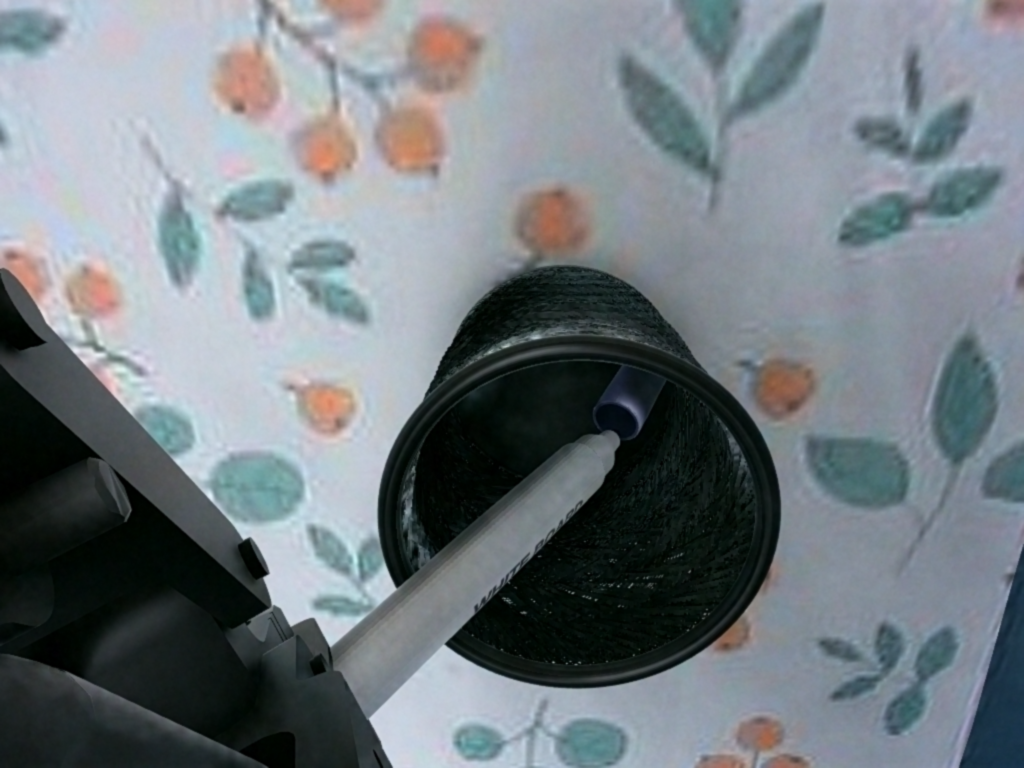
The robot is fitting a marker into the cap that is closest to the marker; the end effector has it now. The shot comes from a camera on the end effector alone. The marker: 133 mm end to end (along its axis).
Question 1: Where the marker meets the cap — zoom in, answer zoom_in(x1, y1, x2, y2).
zoom_in(560, 360, 710, 510)
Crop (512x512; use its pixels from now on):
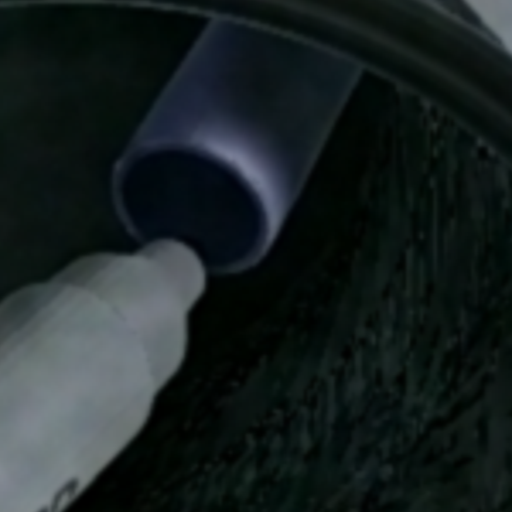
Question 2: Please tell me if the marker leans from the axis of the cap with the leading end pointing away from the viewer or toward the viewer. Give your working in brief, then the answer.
Leading end at (199,246)
30 mm back along its center line: (47,387)
If it were straight, that would be at (69,471)
The difference has a component of 49.7 px toward the viewer
At about 7.63 px/mm, that's 49.7 / 7.63 = 6.5 mm
Its tail end leans asin(6.5 / 30) = 13° that way, so its leading end points away from the viewer
Answer: away
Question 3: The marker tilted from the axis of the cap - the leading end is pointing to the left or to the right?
right
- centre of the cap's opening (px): (190,209)
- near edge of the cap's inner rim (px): (216,162)
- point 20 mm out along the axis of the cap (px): (106,350)
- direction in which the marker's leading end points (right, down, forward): [0.53, -0.33, 0.78]
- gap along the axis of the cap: 3.0 mm
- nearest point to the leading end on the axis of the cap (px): (178,229)
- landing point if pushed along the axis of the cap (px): (211,226)
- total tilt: 16°
